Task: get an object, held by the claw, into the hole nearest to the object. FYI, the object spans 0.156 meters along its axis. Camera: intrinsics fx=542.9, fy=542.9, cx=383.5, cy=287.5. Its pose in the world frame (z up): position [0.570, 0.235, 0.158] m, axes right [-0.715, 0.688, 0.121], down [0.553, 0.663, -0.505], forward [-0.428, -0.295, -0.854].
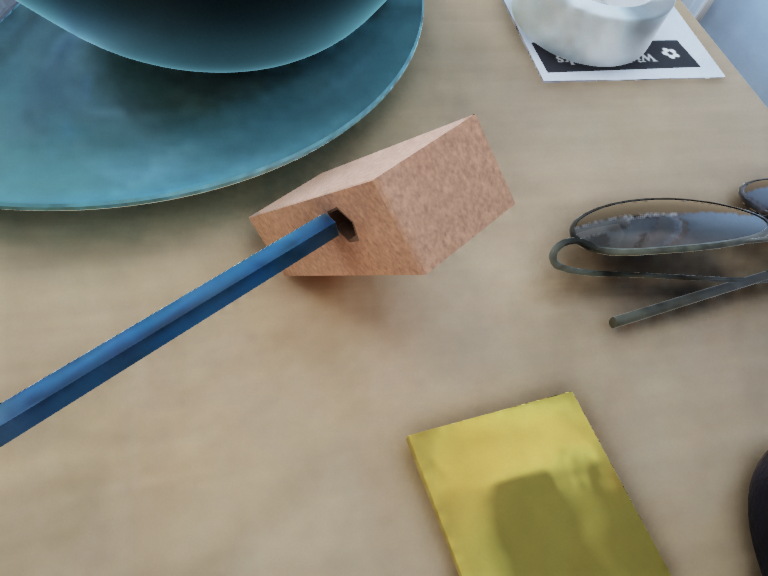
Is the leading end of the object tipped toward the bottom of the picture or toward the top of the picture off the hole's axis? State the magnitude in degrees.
down, 2°
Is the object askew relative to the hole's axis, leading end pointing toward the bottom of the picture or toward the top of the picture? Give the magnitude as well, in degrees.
down, 2°
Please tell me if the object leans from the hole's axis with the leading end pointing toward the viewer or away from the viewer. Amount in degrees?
away, 4°
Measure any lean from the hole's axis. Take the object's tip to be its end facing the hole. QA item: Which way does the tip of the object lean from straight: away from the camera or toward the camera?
The tip leans 4° away from the camera.
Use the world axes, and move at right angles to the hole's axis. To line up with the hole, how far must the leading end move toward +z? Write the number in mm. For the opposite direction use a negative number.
4
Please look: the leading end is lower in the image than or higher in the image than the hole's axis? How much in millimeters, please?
higher, 2 mm
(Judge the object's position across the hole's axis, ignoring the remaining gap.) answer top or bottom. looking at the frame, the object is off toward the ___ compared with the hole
top
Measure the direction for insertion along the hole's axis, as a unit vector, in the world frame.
[-1.00, 0.00, 0.00]
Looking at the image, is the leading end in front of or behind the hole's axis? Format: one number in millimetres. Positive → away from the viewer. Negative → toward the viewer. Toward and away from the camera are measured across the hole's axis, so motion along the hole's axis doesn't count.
5
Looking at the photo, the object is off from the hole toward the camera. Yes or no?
No
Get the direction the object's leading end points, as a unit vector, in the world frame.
[-1.00, 0.00, -0.07]
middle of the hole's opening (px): (343, 225)
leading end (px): (329, 224)
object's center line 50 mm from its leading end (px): (140, 339)
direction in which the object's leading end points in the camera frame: [0.71, -0.51, 0.49]
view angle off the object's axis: 62°
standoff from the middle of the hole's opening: 0 mm
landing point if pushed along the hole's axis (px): (331, 223)
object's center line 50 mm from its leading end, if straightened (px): (144, 346)
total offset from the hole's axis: 5 mm
